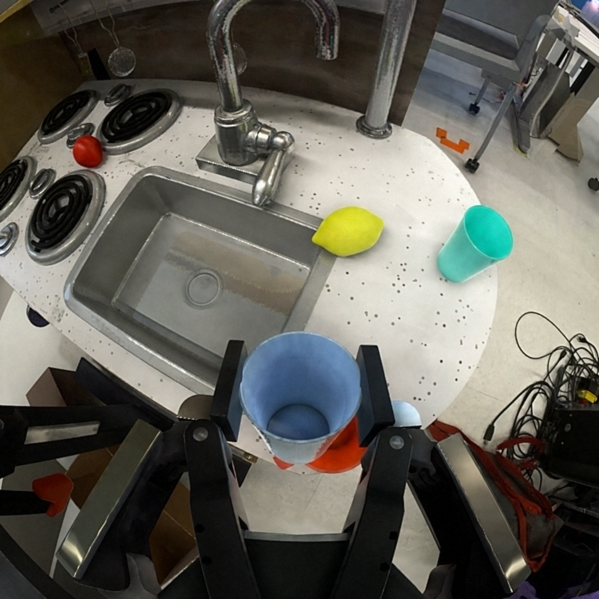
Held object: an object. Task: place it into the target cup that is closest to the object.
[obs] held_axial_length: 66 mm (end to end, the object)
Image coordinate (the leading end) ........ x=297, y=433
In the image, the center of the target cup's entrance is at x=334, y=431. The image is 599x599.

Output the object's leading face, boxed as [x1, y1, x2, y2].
[264, 403, 331, 464]
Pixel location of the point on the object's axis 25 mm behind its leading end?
x=298, y=418
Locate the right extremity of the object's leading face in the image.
x=331, y=432
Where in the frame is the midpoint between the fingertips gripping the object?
x=301, y=355
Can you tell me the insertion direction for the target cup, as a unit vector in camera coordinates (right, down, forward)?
[0.01, 0.29, 0.96]
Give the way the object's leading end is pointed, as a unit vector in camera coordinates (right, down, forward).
[-0.02, 0.68, 0.73]
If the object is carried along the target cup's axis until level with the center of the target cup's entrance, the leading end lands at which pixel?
x=298, y=428
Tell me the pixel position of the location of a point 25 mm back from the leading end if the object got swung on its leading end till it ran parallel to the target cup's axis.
x=297, y=440
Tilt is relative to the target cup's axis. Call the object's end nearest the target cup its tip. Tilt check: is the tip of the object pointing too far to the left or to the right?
left
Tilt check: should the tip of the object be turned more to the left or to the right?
right
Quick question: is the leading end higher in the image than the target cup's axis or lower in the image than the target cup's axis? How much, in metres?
0.0028 m higher
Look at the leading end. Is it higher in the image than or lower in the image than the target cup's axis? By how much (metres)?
0.0028 m higher
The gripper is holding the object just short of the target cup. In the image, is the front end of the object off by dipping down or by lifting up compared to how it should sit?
down
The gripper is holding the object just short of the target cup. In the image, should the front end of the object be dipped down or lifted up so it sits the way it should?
up
